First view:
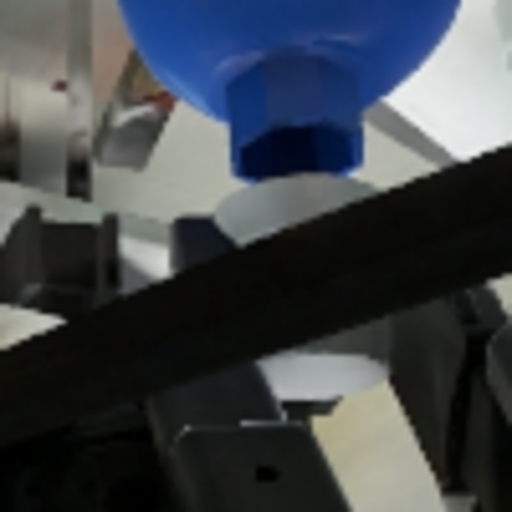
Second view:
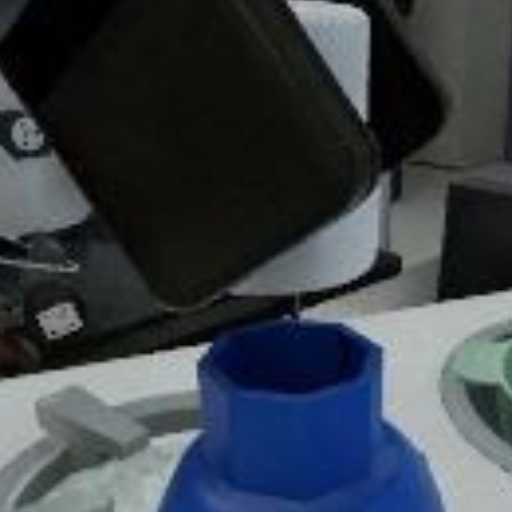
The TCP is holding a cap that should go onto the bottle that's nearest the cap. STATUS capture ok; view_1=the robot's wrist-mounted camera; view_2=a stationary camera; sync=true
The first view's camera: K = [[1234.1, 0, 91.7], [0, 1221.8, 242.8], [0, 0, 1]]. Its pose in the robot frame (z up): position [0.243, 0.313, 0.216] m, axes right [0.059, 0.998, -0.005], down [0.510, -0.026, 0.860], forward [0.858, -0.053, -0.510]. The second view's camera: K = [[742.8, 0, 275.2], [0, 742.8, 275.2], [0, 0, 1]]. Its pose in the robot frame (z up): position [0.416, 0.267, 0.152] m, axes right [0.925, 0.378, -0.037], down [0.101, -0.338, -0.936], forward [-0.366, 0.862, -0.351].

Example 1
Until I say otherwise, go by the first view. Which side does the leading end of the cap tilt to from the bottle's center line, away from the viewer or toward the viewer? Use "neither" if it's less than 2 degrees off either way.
toward

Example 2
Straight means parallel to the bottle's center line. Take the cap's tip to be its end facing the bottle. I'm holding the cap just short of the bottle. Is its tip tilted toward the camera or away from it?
Toward the camera.

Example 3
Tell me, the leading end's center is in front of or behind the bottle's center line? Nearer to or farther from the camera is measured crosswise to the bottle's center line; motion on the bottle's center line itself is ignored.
in front
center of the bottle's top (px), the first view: (297, 157)
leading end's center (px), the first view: (304, 214)
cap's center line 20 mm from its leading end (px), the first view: (315, 353)
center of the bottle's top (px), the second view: (291, 355)
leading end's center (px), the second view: (251, 245)
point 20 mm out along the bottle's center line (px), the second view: (285, 170)
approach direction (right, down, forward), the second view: [0.04, 0.94, 0.35]
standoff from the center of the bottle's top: 12 mm
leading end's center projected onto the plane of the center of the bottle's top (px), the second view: (256, 351)
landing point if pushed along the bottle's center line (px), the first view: (296, 142)

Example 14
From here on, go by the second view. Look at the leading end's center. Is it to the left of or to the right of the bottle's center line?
left

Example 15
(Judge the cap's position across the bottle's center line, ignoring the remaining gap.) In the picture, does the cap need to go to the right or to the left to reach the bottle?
It needs to go to the right.
